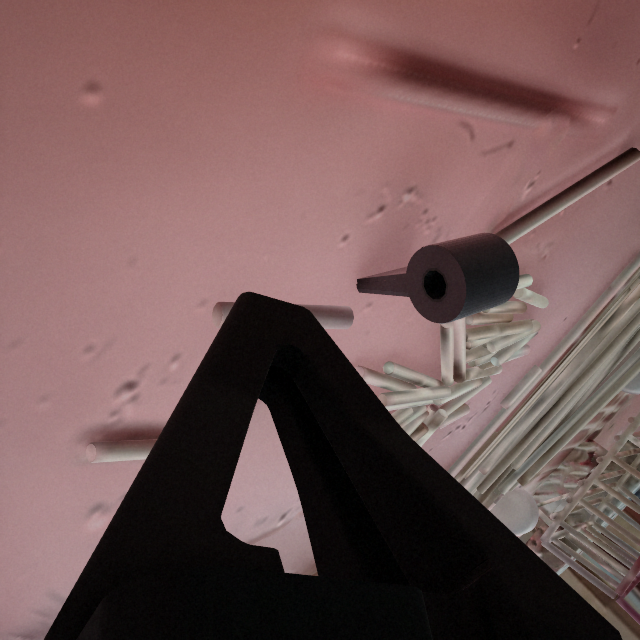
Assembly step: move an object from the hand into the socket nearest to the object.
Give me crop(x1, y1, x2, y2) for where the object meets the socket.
crop(240, 130, 540, 430)
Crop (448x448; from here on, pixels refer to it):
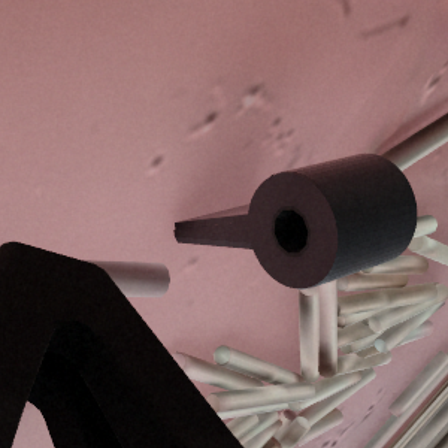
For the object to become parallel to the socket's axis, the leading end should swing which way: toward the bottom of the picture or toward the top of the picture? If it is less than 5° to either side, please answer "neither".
up
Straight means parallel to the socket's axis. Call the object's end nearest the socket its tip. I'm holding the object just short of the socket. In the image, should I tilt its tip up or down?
Up
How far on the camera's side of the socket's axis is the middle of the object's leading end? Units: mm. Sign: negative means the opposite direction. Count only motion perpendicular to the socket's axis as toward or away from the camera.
8
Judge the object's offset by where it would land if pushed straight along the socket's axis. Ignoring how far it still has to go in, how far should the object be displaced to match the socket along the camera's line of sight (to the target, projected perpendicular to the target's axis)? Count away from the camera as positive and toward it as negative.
+8 mm
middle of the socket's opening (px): (290, 231)
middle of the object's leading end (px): (161, 280)
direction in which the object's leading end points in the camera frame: [0.81, 0.02, 0.58]
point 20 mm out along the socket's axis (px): (205, 256)
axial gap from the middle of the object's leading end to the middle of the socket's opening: 36 mm
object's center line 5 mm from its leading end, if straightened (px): (134, 288)
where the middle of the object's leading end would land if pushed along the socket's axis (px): (326, 231)
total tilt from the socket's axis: 14°
